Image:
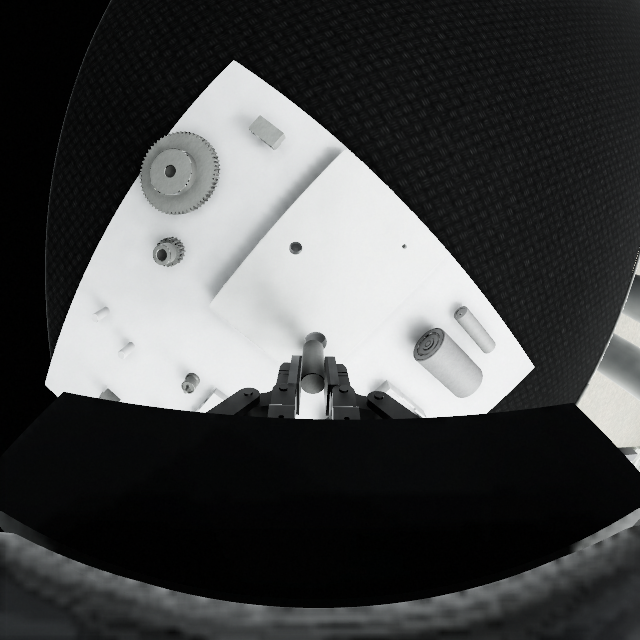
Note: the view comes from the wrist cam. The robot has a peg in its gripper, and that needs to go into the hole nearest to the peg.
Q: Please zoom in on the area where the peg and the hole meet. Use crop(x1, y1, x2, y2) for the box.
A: crop(270, 310, 370, 410)
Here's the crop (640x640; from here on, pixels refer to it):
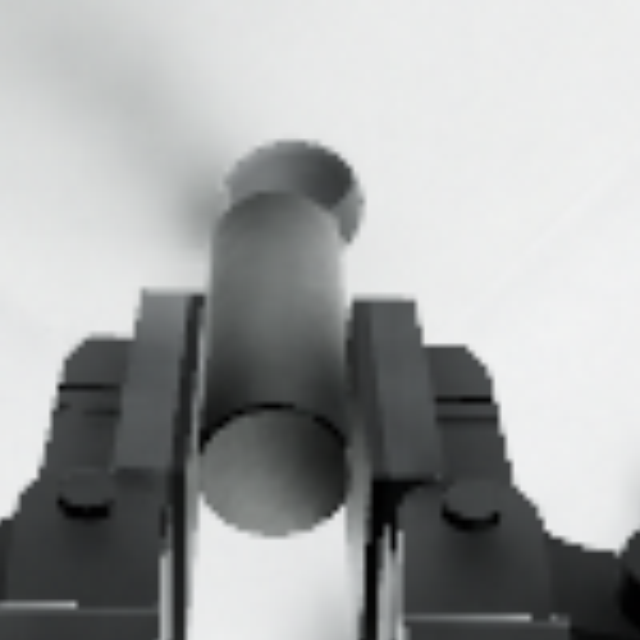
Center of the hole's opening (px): (291, 206)
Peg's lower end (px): (276, 248)
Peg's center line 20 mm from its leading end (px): (275, 330)
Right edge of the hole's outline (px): (363, 204)
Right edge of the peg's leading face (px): (342, 247)
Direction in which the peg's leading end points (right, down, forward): [-0.01, -0.36, 0.93]
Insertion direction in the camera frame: [-0.02, -0.35, 0.94]
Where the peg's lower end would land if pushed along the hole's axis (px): (276, 245)
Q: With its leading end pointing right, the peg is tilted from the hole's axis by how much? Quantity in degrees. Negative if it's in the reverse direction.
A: 0.6
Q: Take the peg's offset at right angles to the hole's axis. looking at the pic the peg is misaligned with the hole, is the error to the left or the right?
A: to the left
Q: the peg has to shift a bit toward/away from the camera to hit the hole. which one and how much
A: toward, 5.1 mm
